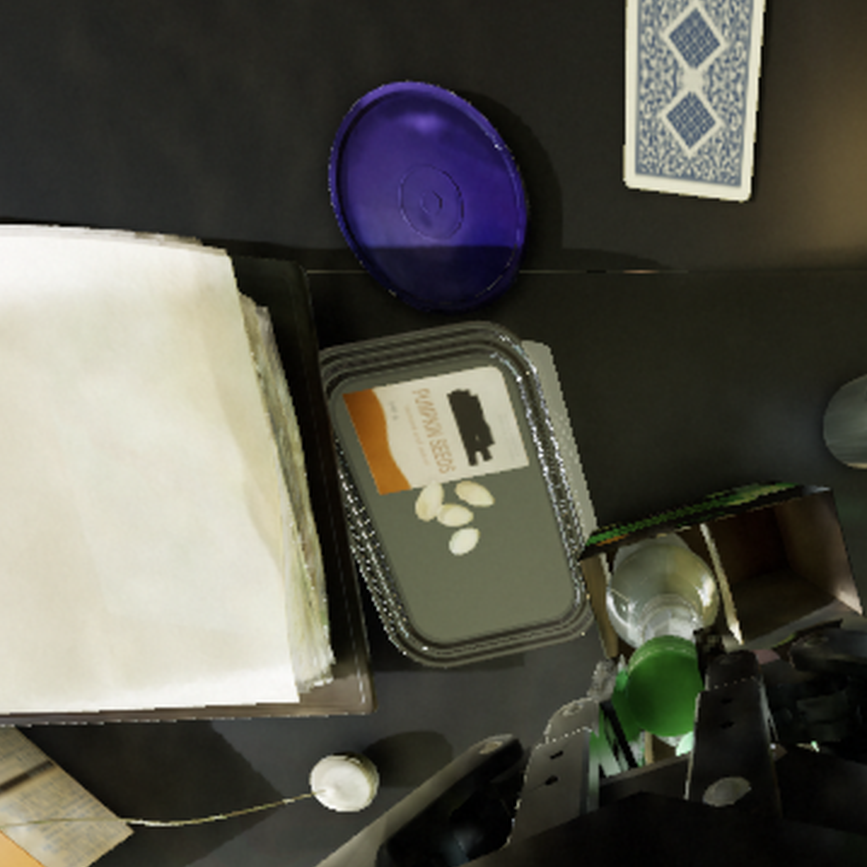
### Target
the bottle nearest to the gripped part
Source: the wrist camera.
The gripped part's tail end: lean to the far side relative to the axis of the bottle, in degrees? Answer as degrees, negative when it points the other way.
0
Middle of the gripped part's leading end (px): [669, 674]
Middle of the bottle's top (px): [675, 646]
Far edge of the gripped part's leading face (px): [677, 710]
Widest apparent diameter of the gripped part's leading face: 83 px
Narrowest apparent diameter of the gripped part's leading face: 77 px
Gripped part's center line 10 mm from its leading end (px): [669, 686]
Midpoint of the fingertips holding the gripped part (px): [669, 671]
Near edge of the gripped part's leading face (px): [659, 635]
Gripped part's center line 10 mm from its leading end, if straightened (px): [671, 686]
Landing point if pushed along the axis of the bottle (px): [664, 652]
